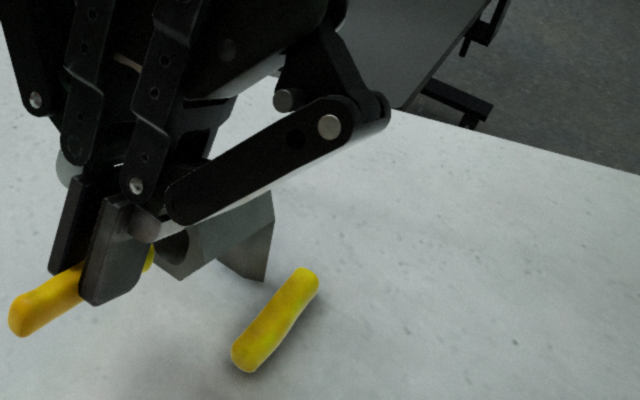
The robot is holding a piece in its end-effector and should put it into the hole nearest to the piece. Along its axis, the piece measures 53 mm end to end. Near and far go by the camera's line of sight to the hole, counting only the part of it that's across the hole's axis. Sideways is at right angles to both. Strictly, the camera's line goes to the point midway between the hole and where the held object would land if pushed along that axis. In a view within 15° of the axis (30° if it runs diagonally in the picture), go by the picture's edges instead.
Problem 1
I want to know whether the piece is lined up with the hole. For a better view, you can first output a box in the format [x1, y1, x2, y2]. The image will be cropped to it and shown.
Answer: [20, 180, 220, 380]
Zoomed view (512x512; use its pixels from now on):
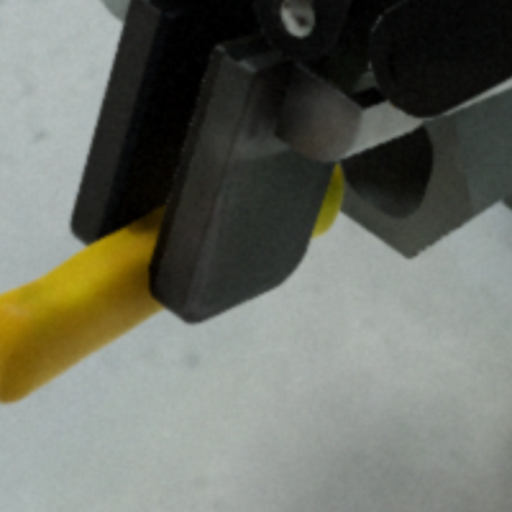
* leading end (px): (322, 181)
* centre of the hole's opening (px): (385, 155)
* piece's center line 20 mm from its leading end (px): (211, 239)
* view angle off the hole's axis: 47.7 degrees
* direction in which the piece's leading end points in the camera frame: [0.48, -0.31, 0.82]
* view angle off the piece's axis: 50.0 degrees
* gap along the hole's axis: 4 mm
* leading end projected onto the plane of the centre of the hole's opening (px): (341, 170)
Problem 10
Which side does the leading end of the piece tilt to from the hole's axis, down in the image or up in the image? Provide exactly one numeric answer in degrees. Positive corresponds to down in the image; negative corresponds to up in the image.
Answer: 1.0
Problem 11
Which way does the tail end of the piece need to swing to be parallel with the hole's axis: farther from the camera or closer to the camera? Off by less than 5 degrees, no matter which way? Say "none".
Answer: none
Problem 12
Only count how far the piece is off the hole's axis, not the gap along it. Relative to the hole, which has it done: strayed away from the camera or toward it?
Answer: away
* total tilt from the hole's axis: 1.0 degrees
